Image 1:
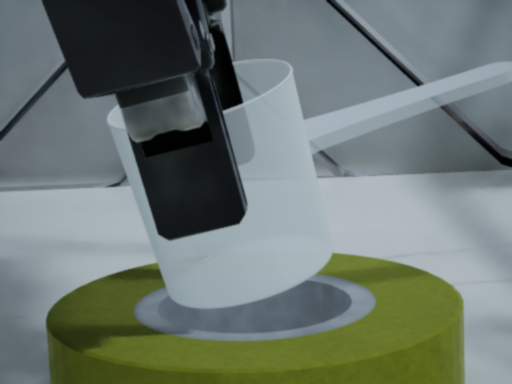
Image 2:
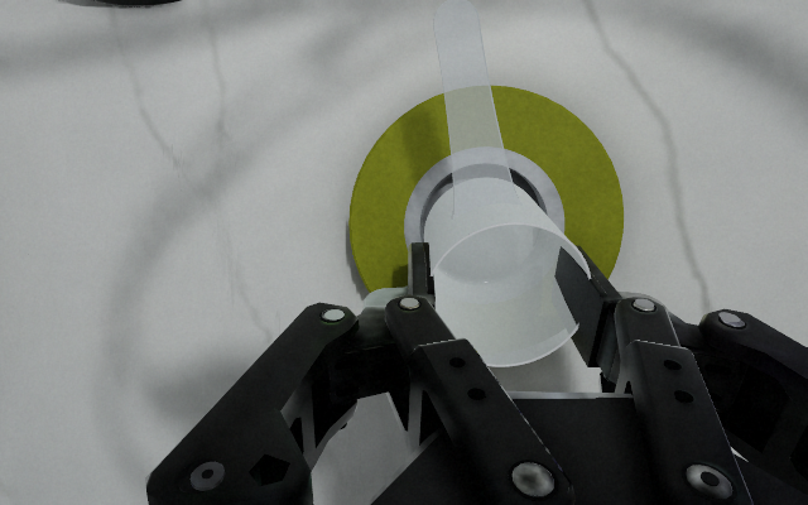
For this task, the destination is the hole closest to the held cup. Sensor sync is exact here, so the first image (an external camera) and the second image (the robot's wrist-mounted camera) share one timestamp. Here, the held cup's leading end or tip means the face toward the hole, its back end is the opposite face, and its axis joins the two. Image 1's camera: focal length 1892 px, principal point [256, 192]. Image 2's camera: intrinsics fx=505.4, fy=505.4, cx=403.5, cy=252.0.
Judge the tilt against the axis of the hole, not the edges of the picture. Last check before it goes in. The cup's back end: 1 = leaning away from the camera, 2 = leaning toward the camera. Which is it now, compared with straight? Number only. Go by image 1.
2

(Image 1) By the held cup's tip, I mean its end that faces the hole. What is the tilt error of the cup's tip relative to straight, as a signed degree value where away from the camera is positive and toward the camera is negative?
+5°

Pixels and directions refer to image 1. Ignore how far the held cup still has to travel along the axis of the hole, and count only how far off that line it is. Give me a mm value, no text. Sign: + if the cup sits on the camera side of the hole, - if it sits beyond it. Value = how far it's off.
-1

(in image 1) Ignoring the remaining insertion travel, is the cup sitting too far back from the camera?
Yes.

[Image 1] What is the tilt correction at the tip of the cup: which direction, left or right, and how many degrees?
Left, 13°

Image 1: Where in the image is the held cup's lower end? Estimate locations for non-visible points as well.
[251, 272]

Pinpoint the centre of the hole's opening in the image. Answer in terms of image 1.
[254, 304]

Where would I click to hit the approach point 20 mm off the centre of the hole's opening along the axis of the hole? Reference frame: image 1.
[251, 227]

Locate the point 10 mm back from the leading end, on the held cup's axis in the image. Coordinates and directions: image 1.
[241, 236]

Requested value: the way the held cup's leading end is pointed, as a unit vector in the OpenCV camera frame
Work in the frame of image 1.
[0.26, 0.92, 0.30]

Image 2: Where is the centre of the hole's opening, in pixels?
[483, 228]

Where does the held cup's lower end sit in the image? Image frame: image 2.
[482, 232]

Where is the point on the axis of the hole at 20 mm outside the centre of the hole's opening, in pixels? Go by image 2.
[487, 237]

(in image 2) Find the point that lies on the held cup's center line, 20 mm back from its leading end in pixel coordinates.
[491, 256]

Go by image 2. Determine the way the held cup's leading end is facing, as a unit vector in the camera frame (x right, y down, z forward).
[-0.01, -0.43, 0.90]

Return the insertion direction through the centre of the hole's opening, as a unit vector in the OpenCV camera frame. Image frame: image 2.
[0.08, -0.22, 0.97]

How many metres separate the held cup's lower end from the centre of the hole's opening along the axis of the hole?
0.008 m

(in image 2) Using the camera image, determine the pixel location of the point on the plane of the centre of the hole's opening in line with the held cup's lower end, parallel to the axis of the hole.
[480, 229]

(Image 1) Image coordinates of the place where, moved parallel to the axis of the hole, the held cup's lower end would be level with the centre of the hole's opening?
[252, 302]
